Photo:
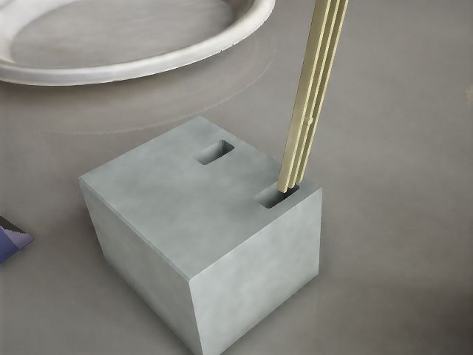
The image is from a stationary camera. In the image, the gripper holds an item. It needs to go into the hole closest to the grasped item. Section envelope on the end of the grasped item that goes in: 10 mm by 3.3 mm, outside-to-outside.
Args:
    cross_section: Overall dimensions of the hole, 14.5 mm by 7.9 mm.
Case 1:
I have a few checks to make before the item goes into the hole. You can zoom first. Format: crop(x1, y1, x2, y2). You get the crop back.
crop(200, 80, 380, 260)
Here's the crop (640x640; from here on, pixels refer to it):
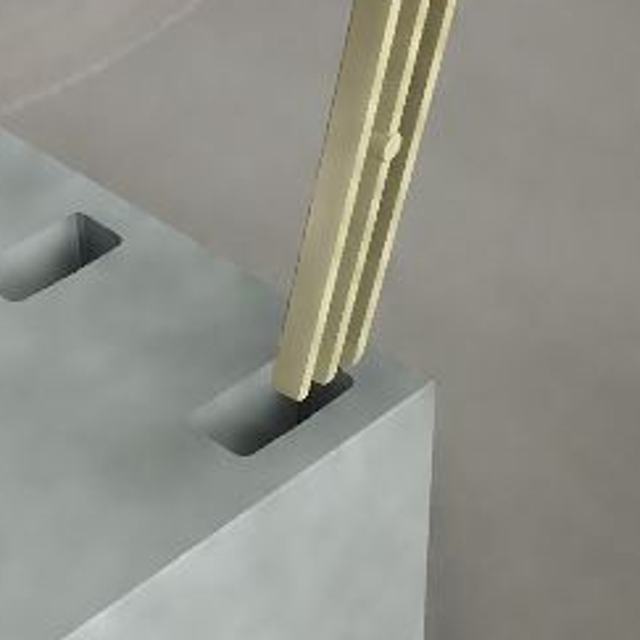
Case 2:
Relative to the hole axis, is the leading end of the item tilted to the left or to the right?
Left
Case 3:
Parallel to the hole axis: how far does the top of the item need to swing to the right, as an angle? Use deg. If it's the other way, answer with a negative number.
-12
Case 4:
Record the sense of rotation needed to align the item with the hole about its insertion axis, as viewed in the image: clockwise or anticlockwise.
clockwise
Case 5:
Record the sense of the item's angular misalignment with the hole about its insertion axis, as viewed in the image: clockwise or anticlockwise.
anticlockwise
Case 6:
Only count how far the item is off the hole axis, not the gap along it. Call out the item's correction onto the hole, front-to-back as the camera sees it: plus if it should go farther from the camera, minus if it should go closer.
+5.7 mm
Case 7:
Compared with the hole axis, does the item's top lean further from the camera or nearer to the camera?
Further
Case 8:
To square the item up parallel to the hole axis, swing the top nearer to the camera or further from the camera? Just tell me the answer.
Nearer
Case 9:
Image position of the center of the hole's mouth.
[272, 400]
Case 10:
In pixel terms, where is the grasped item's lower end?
[315, 375]
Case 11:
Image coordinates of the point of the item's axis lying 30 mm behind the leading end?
[397, 48]
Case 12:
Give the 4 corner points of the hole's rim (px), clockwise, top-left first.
[181, 419], [298, 343], [362, 381], [244, 461]
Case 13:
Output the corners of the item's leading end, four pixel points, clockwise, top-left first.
[266, 389], [333, 346], [363, 363], [297, 407]
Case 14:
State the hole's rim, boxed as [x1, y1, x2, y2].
[181, 343, 362, 461]
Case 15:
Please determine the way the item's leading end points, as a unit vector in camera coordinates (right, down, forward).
[-0.14, 0.81, 0.57]
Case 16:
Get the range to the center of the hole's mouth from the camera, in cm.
16.0 cm
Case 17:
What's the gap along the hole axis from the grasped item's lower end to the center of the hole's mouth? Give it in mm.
7.6 mm
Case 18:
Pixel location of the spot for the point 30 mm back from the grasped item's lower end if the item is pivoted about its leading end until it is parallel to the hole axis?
[313, 59]
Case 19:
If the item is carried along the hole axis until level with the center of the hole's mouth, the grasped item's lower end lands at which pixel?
[316, 443]
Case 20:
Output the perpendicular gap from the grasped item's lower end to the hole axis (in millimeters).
6.8 mm
